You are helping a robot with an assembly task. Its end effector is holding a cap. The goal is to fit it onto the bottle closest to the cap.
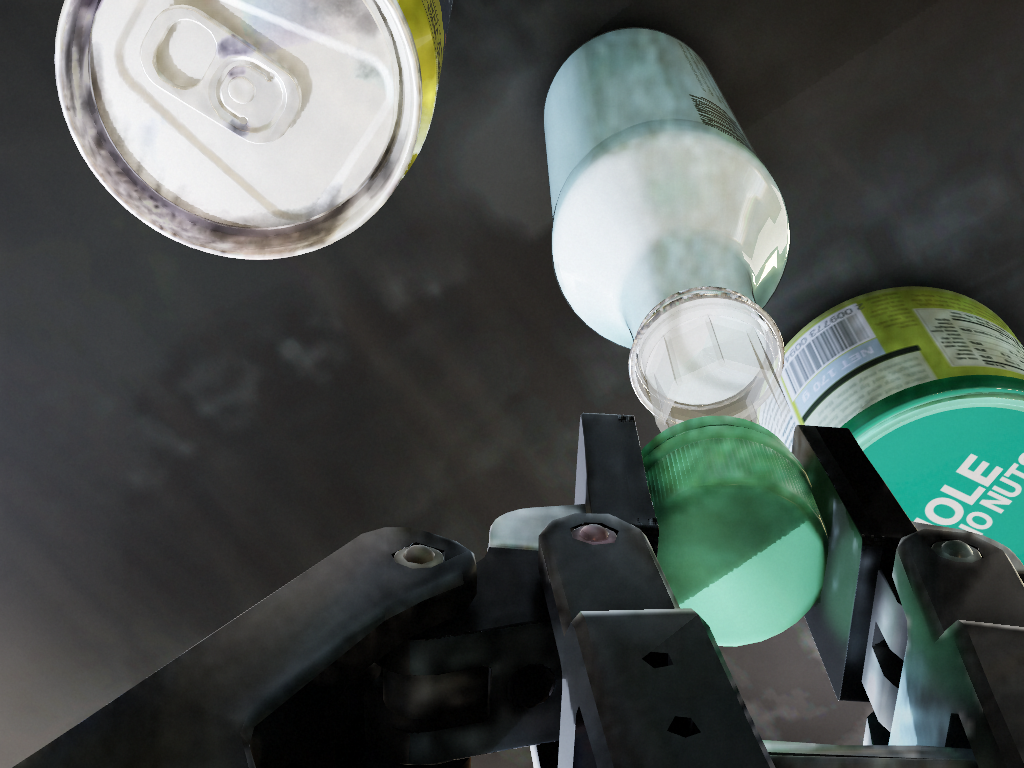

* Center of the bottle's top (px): [723, 417]
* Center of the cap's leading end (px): [712, 495]
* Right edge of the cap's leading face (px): [800, 471]
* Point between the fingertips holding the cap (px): [705, 485]
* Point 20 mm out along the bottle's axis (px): [745, 490]
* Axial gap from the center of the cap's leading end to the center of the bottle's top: 22 mm
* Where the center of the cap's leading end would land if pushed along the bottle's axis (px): [690, 413]
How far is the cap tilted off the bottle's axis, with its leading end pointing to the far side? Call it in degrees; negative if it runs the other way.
+7
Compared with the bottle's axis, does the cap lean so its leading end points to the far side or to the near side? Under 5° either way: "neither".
Far side
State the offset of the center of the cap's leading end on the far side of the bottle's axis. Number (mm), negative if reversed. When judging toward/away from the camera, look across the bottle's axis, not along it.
-2
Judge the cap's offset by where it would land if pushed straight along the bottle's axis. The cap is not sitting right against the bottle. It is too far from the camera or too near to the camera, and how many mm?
Too near to the camera, by 2 mm.
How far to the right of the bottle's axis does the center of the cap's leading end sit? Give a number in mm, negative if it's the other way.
-5
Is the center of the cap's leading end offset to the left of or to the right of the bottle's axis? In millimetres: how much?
5 mm left
